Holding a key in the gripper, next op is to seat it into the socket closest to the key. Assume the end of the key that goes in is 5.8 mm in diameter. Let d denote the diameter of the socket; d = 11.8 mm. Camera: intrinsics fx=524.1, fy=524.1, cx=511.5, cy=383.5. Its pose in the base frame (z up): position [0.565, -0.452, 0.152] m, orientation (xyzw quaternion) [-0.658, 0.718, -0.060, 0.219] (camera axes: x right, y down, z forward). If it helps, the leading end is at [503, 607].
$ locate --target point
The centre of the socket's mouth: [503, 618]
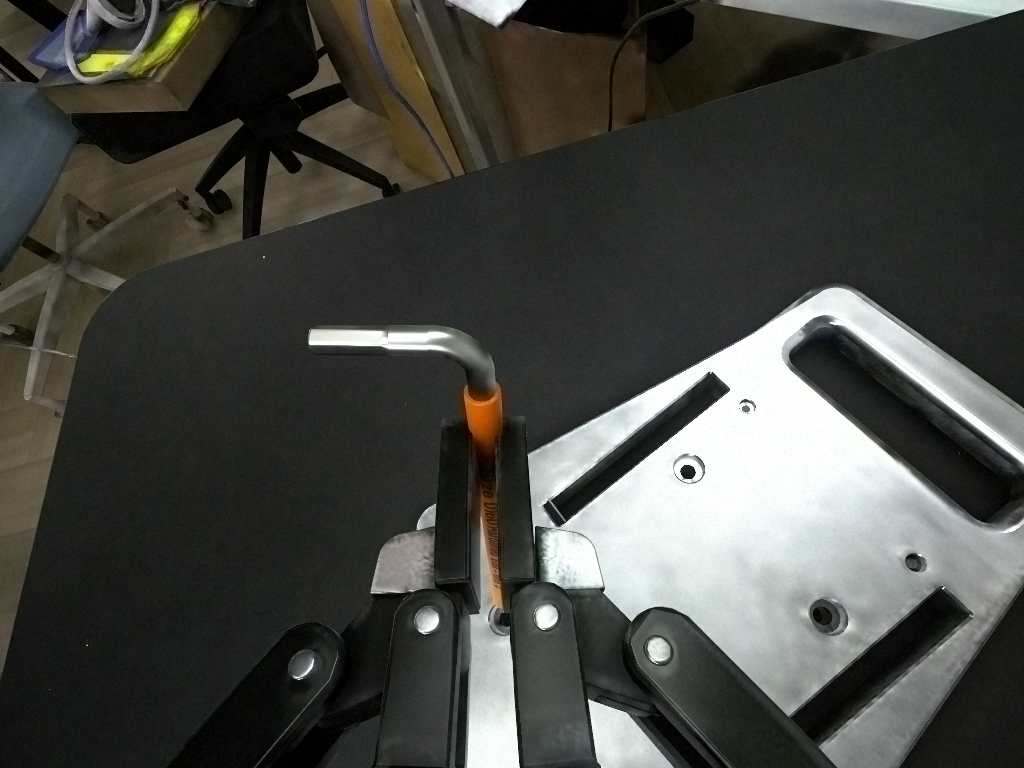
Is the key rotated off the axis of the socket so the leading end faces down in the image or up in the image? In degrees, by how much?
17° down
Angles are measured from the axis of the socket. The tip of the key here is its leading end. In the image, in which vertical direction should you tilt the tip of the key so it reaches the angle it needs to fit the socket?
Up
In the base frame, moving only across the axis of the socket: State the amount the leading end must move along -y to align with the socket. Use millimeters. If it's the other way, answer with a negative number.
-1
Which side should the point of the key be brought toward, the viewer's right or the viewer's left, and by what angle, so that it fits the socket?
The viewer's right, 12°
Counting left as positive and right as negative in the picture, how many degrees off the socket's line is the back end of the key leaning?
-12°
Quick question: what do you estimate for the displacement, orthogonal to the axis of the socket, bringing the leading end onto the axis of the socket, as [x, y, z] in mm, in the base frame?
[-4.2, 1.2, 0.0]
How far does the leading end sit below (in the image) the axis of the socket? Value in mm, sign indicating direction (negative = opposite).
-4
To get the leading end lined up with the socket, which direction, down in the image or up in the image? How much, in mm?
4 mm down
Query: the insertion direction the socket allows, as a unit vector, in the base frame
[0.00, 0.00, -1.00]
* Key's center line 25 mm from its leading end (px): [501, 586]
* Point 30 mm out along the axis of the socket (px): [482, 621]
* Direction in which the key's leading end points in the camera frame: [0.02, 0.64, 0.77]
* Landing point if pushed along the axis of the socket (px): [505, 607]
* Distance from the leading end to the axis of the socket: 4 mm
